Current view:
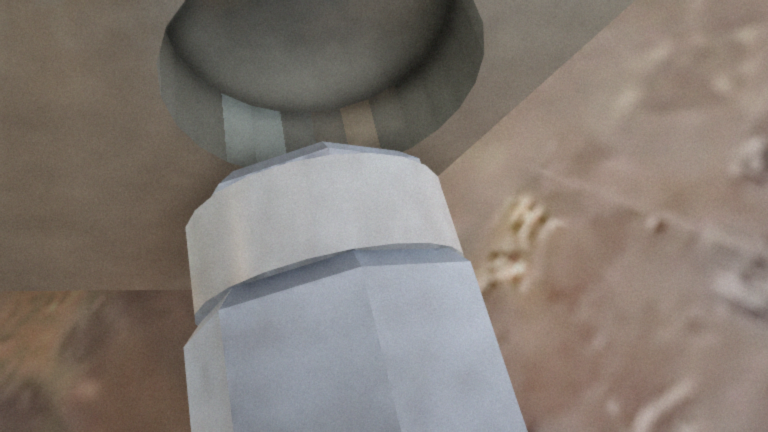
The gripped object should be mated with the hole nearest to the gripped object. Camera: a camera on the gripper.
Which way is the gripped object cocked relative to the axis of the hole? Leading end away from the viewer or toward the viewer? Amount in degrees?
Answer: 4° toward
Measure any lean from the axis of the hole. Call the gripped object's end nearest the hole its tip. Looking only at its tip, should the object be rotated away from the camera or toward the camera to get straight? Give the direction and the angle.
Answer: Away from the camera, 4°
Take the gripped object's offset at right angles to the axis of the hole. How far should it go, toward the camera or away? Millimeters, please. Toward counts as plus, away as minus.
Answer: +11 mm
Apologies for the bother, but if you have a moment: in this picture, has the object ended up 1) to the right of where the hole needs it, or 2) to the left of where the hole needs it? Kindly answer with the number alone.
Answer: 2
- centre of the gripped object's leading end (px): (314, 198)
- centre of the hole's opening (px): (331, 88)
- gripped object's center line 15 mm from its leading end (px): (342, 323)
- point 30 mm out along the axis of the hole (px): (395, 387)
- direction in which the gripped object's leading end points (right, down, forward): [-0.25, -0.90, 0.37]
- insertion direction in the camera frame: [-0.21, -0.87, 0.44]
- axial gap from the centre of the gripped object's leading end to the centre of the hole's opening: 6 mm
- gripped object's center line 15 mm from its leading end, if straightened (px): (336, 322)
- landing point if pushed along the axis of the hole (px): (307, 154)
